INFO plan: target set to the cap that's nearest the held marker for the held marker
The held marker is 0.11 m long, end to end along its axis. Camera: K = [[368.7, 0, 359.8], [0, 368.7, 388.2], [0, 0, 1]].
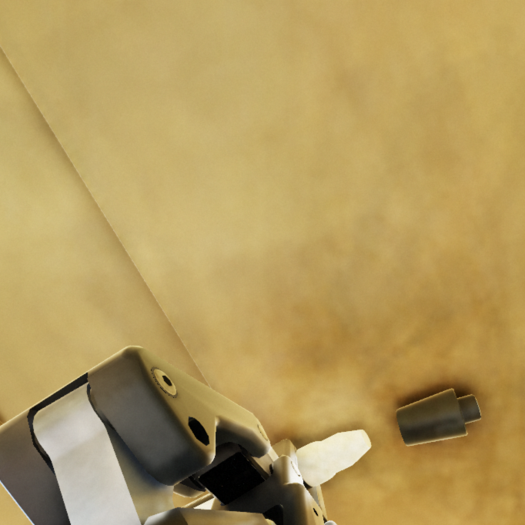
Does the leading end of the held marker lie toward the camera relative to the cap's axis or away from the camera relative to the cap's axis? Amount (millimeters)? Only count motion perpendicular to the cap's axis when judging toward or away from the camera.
Can't tell exactly from this view: somewhere between 12 mm toward and 2 mm away. I'd look again from closer, or from another side.

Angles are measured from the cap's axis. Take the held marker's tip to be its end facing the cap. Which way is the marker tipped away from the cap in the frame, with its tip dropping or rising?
rising

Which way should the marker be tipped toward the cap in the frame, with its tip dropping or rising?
dropping

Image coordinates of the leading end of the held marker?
(366, 438)

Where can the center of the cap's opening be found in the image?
(402, 427)

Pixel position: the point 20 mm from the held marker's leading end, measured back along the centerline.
(324, 459)

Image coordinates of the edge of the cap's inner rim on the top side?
(397, 409)

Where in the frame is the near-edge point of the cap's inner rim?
(400, 428)

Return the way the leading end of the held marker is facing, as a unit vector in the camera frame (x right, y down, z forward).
[0.86, -0.46, -0.22]

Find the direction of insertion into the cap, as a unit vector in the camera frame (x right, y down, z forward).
[0.94, -0.29, -0.20]

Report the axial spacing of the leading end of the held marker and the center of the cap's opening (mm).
15 mm

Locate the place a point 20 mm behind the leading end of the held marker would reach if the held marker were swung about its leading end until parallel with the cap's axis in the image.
(321, 451)

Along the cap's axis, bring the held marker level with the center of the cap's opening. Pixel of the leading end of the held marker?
(401, 428)
